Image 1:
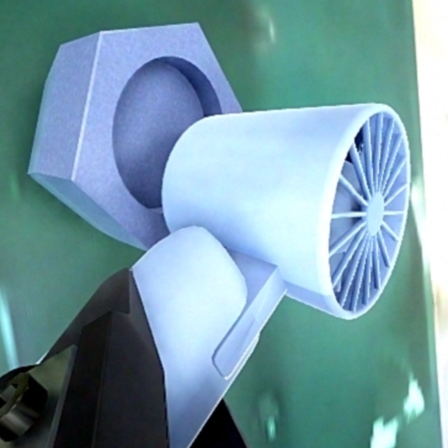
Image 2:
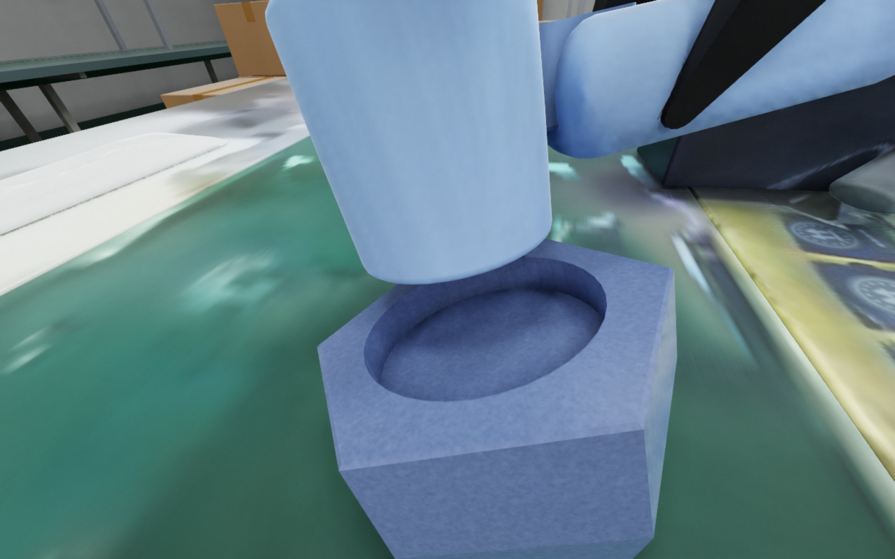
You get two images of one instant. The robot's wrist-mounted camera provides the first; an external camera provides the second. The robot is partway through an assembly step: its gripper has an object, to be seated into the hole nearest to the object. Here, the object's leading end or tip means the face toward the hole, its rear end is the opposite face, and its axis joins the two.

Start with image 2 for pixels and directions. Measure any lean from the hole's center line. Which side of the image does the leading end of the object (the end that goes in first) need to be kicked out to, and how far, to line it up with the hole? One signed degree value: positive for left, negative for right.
-4°

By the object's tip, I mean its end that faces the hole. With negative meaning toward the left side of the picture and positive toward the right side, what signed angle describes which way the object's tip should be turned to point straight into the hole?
+4°

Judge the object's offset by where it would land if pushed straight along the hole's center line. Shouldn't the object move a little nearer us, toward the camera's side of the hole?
Yes

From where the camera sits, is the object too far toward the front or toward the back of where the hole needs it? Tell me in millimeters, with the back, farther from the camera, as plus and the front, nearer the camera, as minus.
+19.5 mm

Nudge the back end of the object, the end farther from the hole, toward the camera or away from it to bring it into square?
Away from it

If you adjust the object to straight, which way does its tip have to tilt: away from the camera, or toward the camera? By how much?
Toward the camera, 3 degrees

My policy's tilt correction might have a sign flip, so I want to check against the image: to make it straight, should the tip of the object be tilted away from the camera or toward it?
The tip should be tilted toward the camera.
